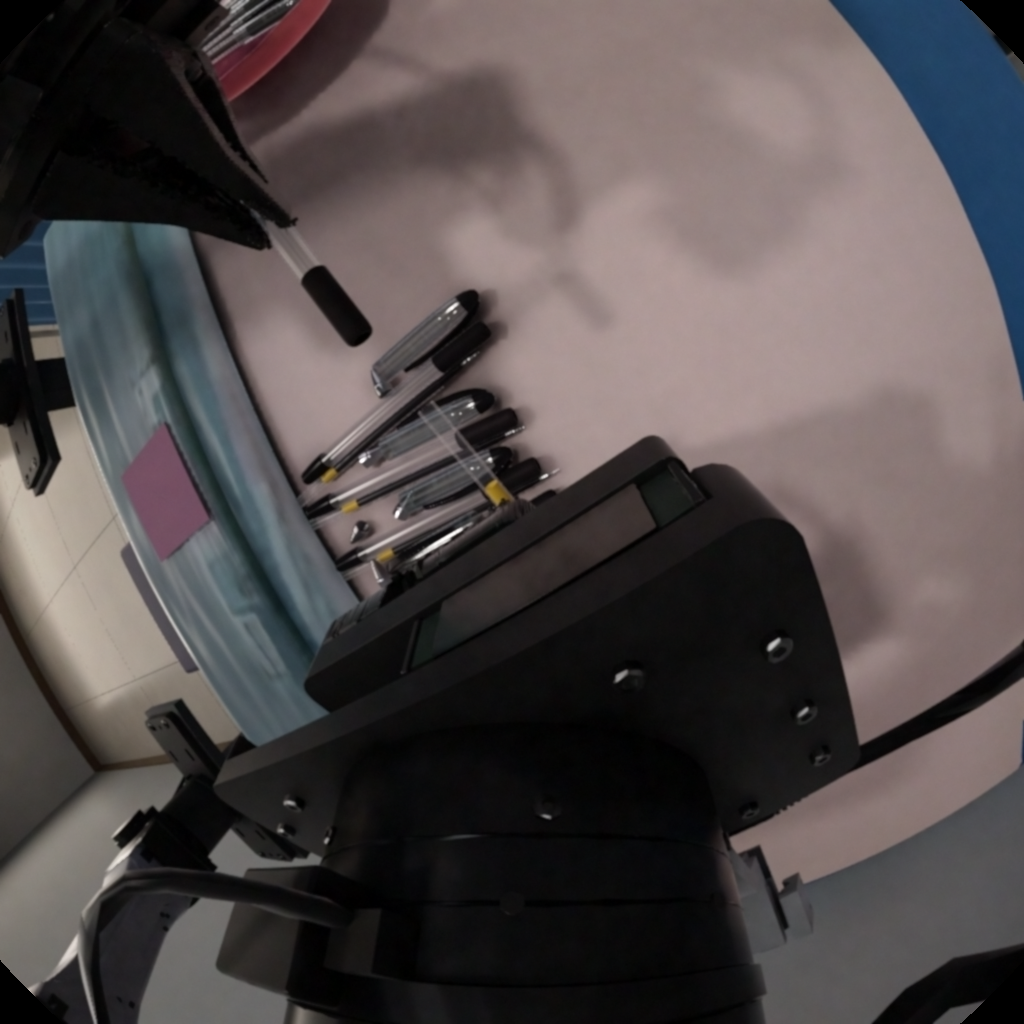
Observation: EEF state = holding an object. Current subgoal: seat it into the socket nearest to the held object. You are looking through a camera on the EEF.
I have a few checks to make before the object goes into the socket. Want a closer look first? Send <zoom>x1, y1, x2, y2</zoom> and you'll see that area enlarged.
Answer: <zoom>300, 290, 500, 490</zoom>
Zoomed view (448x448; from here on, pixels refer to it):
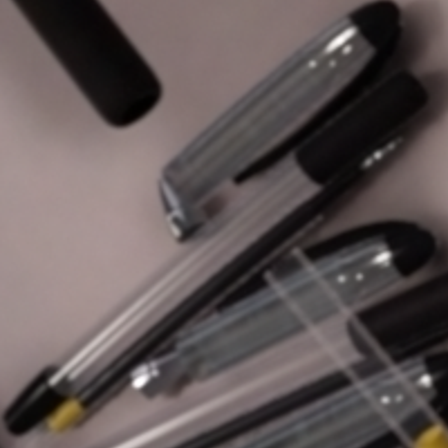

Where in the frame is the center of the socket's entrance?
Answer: [137, 108]

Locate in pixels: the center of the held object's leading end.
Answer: [281, 262]

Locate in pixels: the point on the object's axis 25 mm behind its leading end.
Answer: [400, 404]

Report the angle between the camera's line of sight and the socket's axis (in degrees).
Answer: 71°

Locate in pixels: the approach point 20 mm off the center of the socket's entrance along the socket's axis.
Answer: [228, 218]

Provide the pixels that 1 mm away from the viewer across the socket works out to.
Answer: 2.4

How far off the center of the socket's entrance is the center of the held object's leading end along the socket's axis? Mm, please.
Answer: 28.9 mm

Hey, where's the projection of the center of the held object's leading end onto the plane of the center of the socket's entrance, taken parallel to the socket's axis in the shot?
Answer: [147, 101]

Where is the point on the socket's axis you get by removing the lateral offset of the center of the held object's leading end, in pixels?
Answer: [271, 270]

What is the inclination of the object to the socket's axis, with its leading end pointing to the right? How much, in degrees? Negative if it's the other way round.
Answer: 0

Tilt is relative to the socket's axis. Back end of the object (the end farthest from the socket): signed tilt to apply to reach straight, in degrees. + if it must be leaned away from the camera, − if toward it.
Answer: -12°
